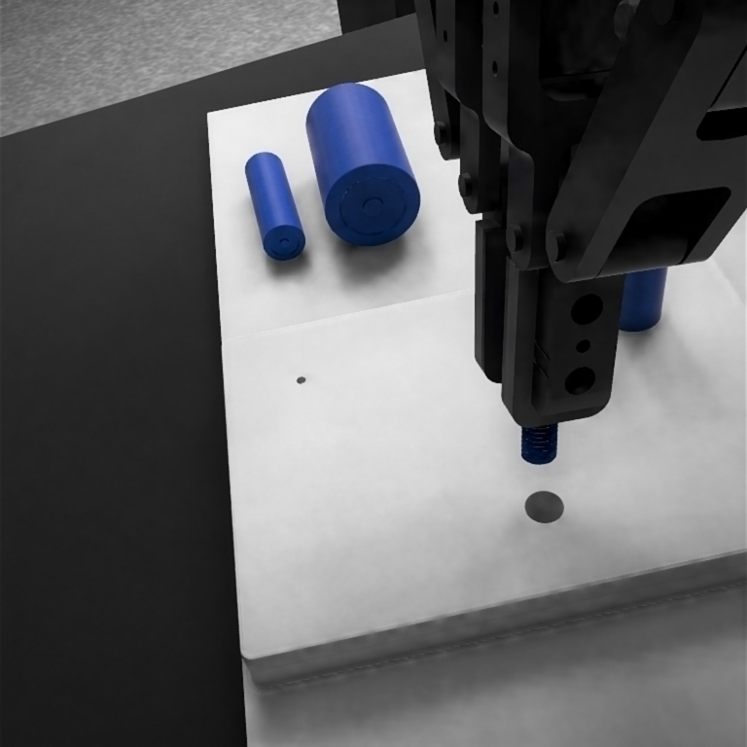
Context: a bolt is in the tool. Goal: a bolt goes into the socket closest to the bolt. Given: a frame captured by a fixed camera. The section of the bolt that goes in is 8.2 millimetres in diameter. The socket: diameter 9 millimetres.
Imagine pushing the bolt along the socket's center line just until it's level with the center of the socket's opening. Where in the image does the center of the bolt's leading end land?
[538, 483]
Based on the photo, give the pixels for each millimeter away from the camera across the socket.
3.5
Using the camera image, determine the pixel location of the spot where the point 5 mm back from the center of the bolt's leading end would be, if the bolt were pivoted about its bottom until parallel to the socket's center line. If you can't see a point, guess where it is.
[539, 441]
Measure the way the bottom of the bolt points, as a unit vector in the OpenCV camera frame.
[0.08, 0.84, 0.54]
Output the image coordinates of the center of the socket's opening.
[544, 506]
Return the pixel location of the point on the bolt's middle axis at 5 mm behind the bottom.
[539, 438]
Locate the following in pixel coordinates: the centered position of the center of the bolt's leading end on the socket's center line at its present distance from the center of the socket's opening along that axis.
[544, 478]
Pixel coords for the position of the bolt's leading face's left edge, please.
[520, 454]
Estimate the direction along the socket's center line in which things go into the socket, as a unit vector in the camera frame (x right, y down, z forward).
[0.13, 0.69, 0.71]
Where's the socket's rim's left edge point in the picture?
[525, 505]
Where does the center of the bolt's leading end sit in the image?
[538, 455]
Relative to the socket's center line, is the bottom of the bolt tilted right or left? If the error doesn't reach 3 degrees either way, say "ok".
ok
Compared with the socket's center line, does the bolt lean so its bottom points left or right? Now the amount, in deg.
0 degrees
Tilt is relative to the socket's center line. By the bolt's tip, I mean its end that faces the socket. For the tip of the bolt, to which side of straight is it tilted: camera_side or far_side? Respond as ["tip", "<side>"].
["tip", "camera_side"]
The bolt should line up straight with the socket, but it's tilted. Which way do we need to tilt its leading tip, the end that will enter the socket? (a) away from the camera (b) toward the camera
a
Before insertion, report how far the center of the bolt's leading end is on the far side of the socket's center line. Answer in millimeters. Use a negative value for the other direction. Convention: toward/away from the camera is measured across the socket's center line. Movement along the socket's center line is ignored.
7
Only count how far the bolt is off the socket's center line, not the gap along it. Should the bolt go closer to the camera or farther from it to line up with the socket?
Closer
